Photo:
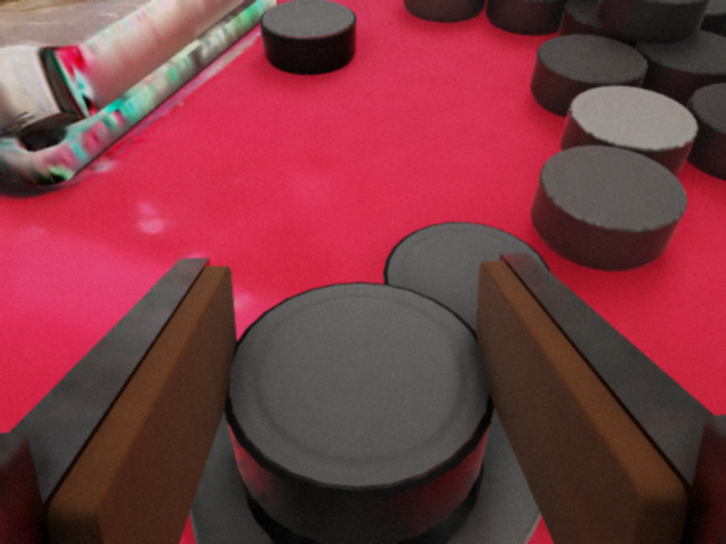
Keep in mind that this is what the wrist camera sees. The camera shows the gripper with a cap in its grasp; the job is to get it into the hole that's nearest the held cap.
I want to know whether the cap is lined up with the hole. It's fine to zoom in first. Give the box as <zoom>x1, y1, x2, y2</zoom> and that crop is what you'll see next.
<zoom>160, 124, 580, 544</zoom>
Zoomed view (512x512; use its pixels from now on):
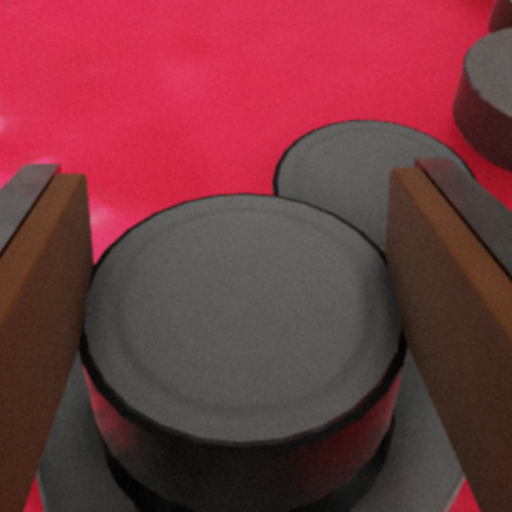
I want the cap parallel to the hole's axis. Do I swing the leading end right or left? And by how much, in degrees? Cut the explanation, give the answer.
0°
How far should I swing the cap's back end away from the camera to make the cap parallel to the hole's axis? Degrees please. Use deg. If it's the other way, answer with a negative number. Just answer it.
-4
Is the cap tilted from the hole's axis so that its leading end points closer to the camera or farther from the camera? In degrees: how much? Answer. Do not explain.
Closer, 4°
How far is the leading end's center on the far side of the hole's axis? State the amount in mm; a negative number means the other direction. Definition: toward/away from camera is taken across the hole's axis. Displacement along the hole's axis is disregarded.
0.2
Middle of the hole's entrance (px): (245, 392)
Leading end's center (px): (243, 377)
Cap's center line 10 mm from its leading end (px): (243, 322)
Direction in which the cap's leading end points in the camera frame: [0.00, 0.76, 0.65]
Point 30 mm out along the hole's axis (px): (245, 225)
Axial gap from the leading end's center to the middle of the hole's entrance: 3.2 mm
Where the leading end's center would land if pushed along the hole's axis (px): (243, 391)
